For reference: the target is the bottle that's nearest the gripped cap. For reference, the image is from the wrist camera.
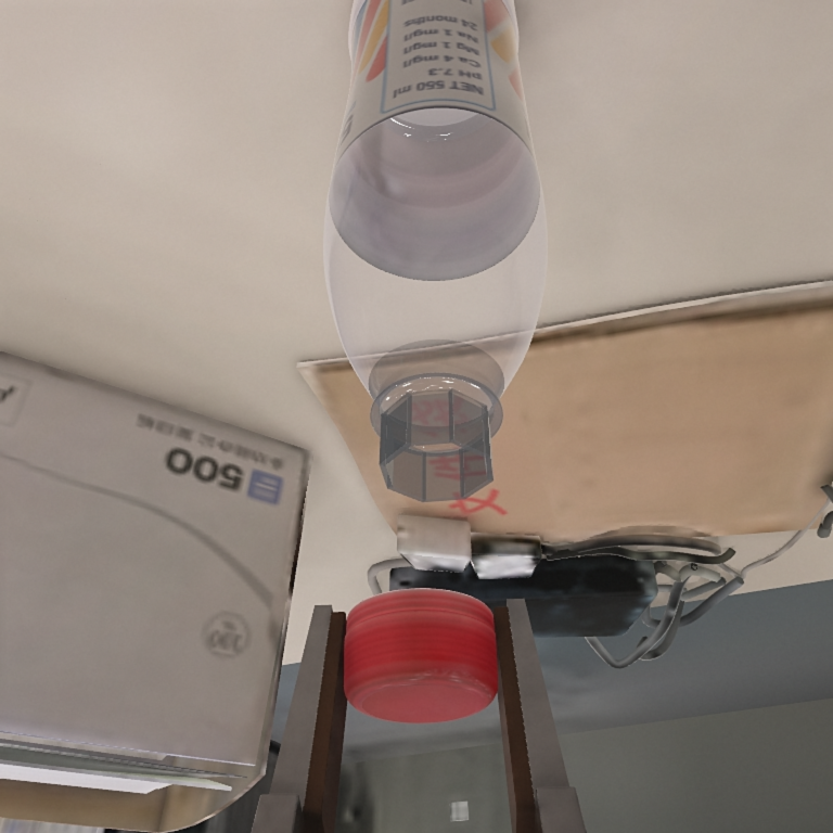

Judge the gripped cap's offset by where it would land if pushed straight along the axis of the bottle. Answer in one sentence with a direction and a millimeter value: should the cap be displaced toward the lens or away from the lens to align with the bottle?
It should be displaced 11.8 mm toward the lens.
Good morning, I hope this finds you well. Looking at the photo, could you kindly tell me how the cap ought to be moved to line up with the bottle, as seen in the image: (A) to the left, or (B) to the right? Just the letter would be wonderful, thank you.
B
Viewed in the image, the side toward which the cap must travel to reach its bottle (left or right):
Right
